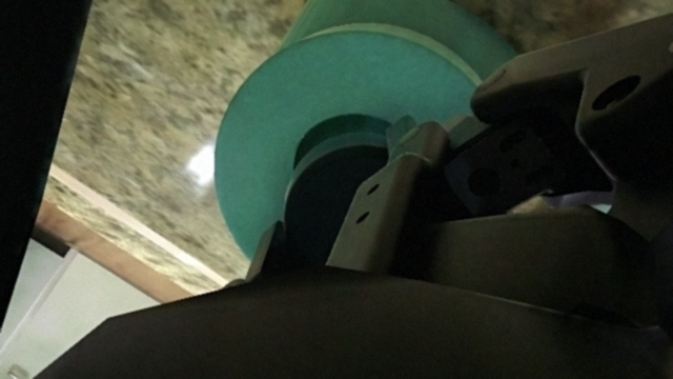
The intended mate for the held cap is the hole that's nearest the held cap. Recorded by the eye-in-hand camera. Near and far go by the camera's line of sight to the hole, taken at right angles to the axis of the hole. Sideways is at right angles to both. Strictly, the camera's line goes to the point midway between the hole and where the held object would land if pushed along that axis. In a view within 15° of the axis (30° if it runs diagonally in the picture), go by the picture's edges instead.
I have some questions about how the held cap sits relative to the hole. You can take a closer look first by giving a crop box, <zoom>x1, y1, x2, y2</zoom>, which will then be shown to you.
<zoom>190, 0, 500, 310</zoom>
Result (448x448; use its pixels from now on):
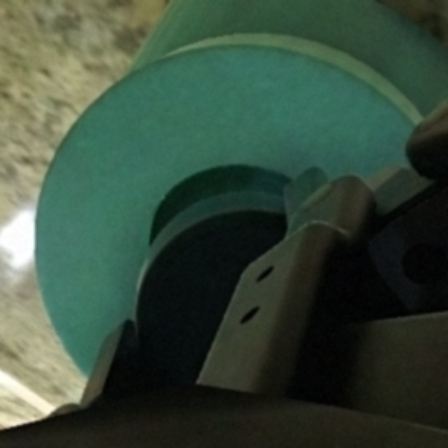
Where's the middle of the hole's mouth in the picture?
(241,268)
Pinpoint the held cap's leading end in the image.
(244,293)
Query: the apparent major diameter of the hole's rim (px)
212 px
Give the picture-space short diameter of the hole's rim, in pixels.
196 px
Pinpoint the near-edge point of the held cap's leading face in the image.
(286,198)
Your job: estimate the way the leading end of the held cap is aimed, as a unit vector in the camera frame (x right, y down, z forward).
[-0.02, -0.35, 0.94]
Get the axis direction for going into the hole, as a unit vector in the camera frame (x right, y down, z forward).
[0.18, -0.33, 0.93]
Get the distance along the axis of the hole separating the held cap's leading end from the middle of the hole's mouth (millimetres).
8.3 mm
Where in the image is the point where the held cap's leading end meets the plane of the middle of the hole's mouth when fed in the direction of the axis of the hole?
(251,279)
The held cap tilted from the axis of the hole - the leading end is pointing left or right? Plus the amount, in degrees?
Left, 11 degrees
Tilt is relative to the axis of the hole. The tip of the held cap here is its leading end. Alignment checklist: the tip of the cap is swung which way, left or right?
left
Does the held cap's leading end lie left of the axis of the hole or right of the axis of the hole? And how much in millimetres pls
Right, 2.7 mm
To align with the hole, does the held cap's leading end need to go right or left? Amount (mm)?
Left, 2.7 mm
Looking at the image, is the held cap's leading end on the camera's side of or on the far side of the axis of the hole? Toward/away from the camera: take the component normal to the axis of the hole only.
Far side
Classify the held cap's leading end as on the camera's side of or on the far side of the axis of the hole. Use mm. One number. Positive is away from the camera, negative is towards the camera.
1.2
